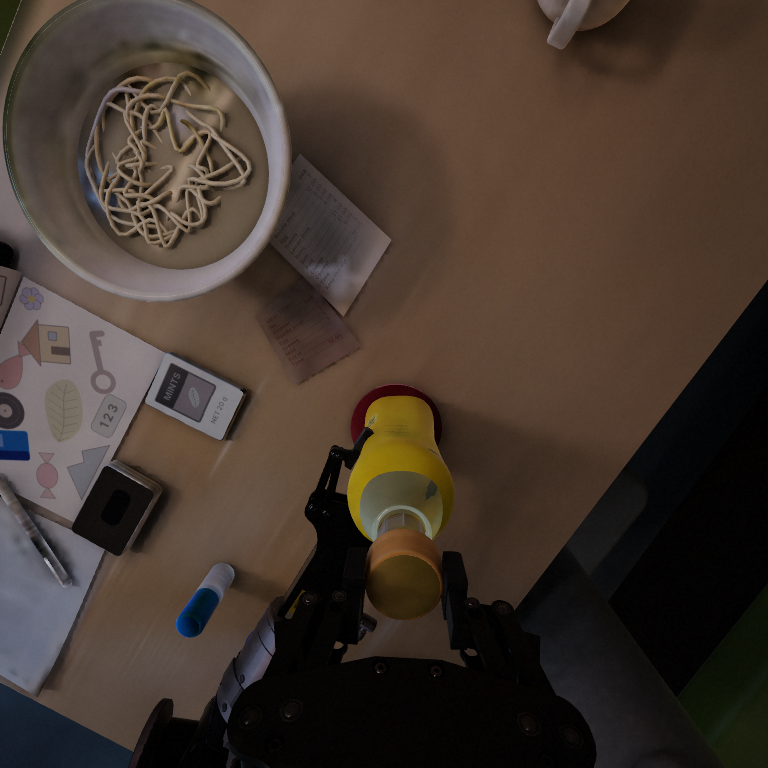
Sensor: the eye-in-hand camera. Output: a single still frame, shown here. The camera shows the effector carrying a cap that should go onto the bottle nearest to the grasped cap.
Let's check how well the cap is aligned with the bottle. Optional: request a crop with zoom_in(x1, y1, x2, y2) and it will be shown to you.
zoom_in(290, 420, 500, 630)
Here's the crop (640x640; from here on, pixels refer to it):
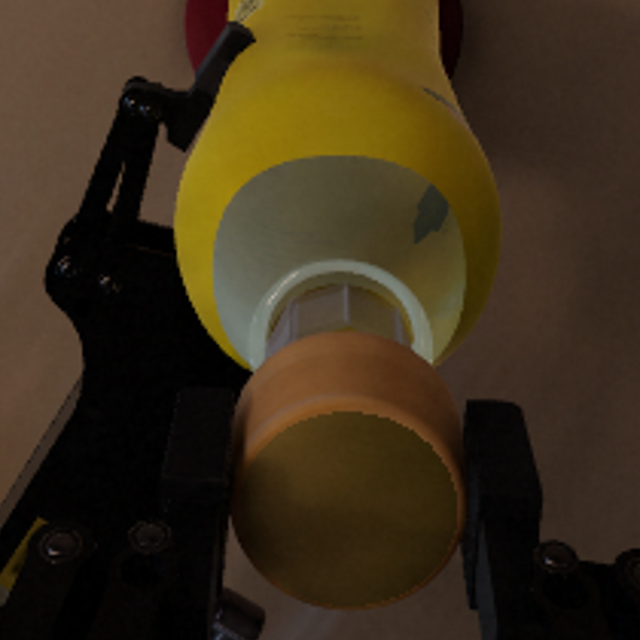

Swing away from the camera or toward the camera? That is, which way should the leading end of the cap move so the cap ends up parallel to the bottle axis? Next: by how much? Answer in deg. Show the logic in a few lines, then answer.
Leading end at [346, 433]
10 mm back along its center line: [347, 479]
If it were straight, that would be at [347, 478]
The difference has a component of 0.9 px away from the camera
At about 6.93 px/mm, that's 0.9 / 6.93 = 0.1 mm
Its tail end leans asin(0.1 / 10) = 1° that way, so its leading end points toward the camera
Answer: away, 1°

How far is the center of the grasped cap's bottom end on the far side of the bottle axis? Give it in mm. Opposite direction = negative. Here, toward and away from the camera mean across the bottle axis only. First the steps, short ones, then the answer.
Leading end at [346, 433], bottle at [341, 391]
Gap along the axis ≈ 31.4 mm
Pushed straight on, it lands at [342, 319]
Its miss has a component of 72.1 px toward the camera
Scale that way ≈ 5.67 px/mm
Offset = 72.1 / 5.67 = 12.7 mm
Answer: -12.7

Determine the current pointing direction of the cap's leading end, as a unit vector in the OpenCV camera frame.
[0.03, -0.19, 0.98]

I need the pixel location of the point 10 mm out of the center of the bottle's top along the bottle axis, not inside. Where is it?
[342, 427]
